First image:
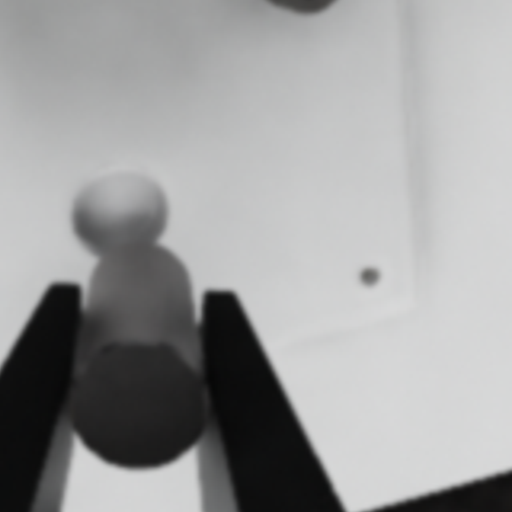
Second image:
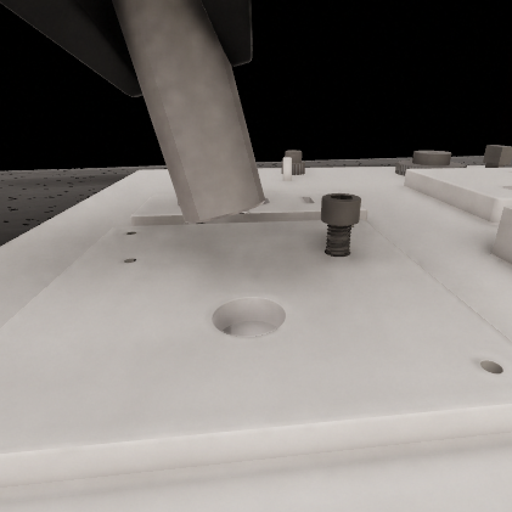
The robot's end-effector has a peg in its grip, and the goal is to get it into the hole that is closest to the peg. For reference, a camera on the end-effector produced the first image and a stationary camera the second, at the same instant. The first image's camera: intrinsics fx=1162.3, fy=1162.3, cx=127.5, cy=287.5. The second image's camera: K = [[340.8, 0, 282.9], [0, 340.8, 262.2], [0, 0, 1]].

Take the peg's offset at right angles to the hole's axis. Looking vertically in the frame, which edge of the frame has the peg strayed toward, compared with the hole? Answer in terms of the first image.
The bottom edge
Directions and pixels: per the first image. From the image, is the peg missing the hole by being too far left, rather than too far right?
Yes
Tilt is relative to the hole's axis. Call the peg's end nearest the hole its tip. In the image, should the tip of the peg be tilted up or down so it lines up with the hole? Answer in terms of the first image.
up
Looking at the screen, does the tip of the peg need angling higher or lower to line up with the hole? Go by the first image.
Higher
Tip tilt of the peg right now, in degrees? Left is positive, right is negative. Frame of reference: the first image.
-14°
